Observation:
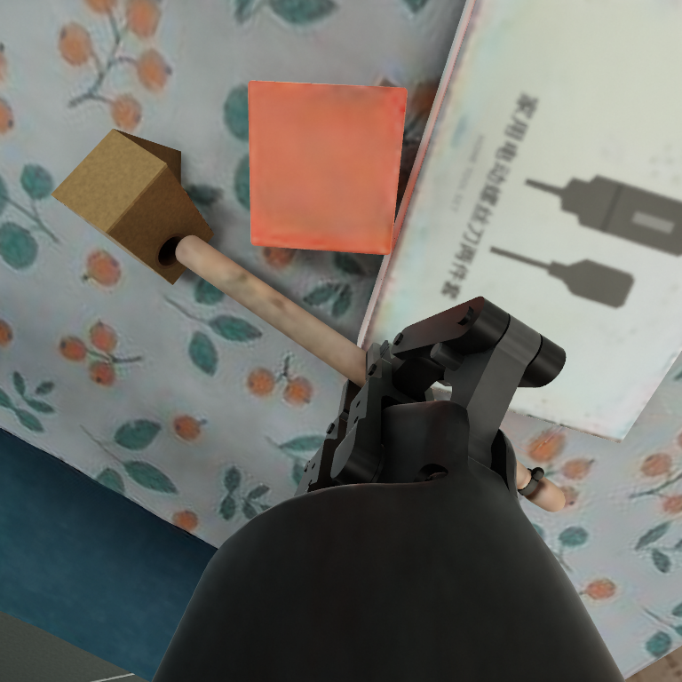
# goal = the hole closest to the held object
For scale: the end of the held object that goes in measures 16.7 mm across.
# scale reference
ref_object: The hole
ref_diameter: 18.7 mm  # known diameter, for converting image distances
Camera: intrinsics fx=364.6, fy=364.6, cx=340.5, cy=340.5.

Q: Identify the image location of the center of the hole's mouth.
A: (171, 251)
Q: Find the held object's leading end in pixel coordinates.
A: (182, 245)
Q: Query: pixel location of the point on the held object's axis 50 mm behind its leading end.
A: (256, 296)
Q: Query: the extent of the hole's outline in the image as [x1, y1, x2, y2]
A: [158, 236, 184, 265]
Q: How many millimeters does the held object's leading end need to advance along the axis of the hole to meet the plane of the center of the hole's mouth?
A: 6.6 mm
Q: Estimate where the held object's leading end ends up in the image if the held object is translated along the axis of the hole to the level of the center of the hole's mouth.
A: (173, 238)
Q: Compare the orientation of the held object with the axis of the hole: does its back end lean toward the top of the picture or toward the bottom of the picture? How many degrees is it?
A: 0 degrees
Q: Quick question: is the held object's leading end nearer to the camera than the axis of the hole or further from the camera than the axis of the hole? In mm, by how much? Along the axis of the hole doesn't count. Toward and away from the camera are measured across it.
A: nearer, 5.5 mm
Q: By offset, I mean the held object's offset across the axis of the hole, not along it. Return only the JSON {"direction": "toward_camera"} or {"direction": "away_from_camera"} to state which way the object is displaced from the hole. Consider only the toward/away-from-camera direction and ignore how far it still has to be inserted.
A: {"direction": "toward_camera"}
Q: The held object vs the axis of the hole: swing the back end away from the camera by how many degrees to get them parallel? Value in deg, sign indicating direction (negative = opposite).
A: -1
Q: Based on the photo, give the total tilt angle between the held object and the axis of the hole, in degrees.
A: 2 degrees
